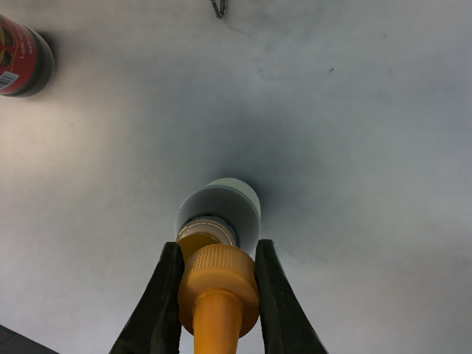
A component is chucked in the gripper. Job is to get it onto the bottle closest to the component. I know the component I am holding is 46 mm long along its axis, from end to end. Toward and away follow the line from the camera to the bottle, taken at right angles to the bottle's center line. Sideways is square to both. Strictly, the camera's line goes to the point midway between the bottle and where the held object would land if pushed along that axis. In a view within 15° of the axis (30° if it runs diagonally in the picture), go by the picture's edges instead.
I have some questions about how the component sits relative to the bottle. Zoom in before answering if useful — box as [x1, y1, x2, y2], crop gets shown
[120, 184, 290, 354]
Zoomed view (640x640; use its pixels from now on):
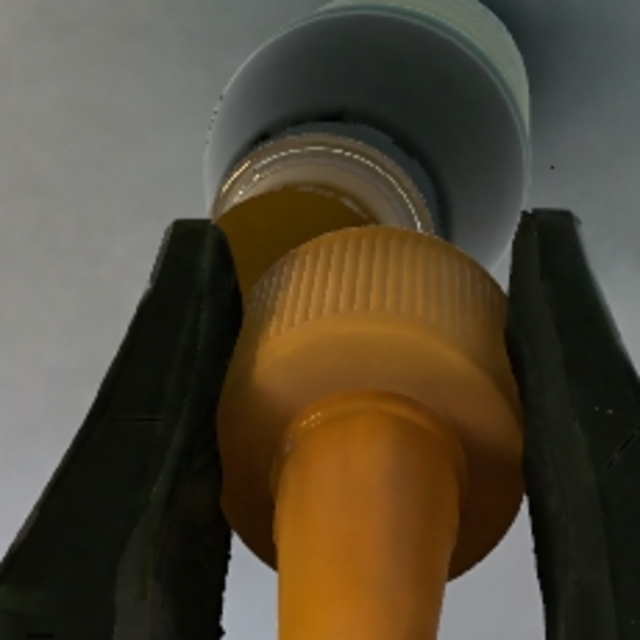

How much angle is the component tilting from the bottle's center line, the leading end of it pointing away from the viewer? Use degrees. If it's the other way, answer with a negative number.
-8.3

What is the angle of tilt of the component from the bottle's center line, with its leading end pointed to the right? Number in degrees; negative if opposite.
-8.3

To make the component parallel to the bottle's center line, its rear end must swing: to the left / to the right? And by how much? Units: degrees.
8.3 degrees left

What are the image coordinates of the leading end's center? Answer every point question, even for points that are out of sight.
(378, 355)

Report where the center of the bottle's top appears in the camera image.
(293, 293)

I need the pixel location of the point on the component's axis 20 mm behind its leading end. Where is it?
(369, 474)

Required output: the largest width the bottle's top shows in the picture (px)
215

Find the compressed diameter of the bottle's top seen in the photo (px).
205

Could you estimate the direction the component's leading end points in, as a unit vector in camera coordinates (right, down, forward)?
[0.00, -0.25, 0.97]

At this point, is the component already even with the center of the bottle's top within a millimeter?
no

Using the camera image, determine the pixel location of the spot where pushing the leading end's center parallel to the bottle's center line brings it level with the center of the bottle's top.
(393, 311)

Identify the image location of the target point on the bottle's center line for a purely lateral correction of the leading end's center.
(268, 335)
